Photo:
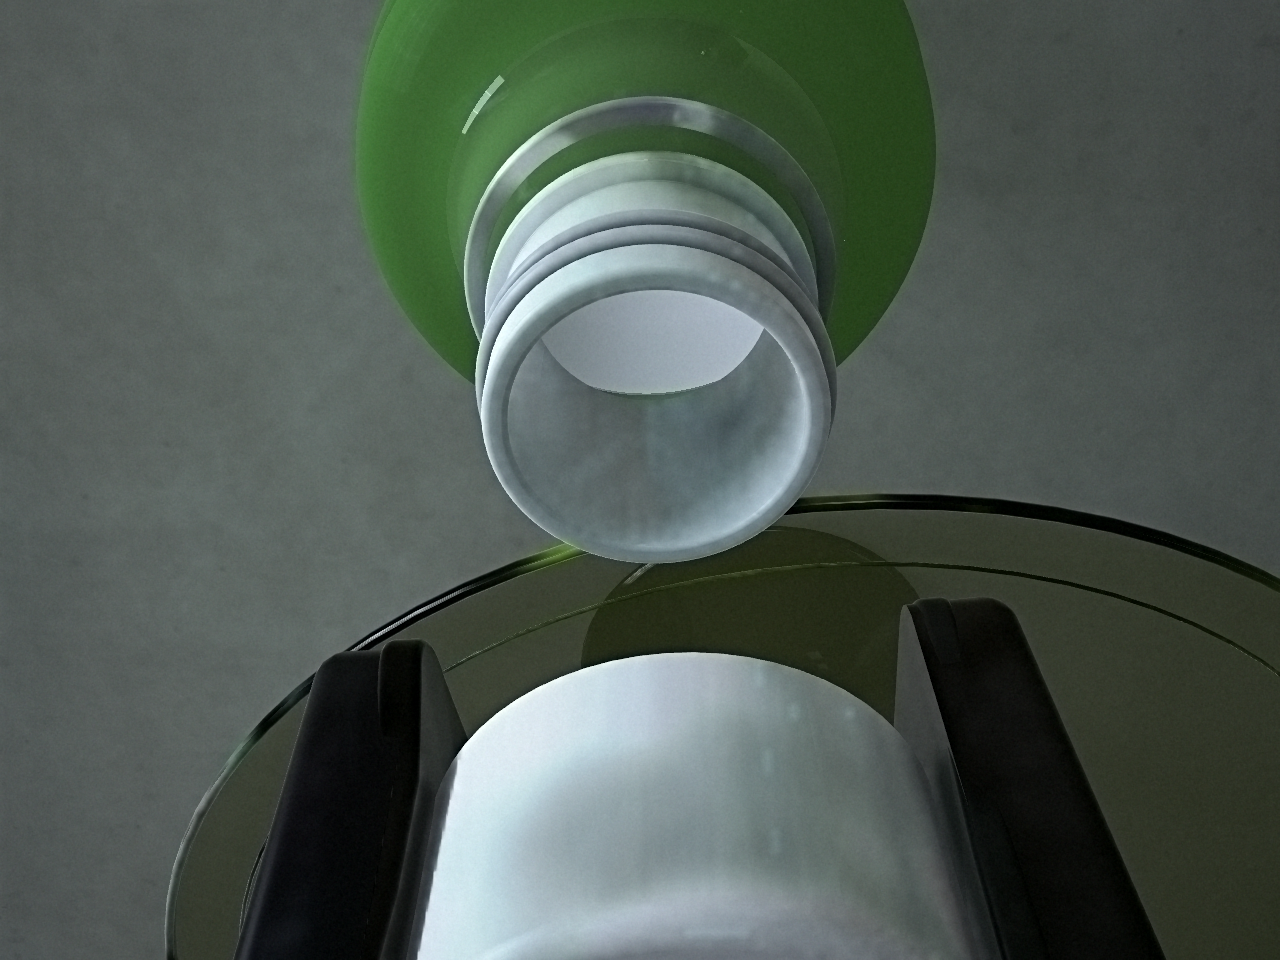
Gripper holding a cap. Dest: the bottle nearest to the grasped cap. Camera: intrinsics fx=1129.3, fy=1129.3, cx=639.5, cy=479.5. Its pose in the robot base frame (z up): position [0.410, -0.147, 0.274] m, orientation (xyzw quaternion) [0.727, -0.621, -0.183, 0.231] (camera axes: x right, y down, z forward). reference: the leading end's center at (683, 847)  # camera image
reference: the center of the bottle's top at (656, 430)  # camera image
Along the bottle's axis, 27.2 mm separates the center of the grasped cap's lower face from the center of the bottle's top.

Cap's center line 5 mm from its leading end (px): (686, 918)
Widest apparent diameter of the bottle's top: 352 px
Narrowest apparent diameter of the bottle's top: 299 px
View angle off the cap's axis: 48.5°
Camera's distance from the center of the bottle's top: 8.3 cm
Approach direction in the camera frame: [-0.02, -0.56, 0.83]
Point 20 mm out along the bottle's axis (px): (667, 609)
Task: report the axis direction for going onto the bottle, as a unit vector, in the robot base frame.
[0.00, 0.00, -1.00]
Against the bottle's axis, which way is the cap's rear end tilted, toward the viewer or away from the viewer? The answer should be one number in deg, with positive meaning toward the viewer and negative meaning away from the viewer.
3.9
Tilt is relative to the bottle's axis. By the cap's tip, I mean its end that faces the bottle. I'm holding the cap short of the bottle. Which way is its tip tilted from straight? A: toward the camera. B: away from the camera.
B
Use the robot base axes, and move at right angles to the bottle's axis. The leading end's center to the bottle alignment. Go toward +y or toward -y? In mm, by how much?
2.8 mm +y
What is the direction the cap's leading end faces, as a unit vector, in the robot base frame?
[-0.06, -0.02, -1.00]
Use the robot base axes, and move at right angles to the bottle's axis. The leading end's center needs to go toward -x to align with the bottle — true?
No
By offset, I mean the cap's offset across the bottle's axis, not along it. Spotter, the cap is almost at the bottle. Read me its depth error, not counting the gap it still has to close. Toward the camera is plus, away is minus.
-12.4 mm
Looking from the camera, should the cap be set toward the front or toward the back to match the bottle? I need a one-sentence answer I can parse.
It should be set toward the front.
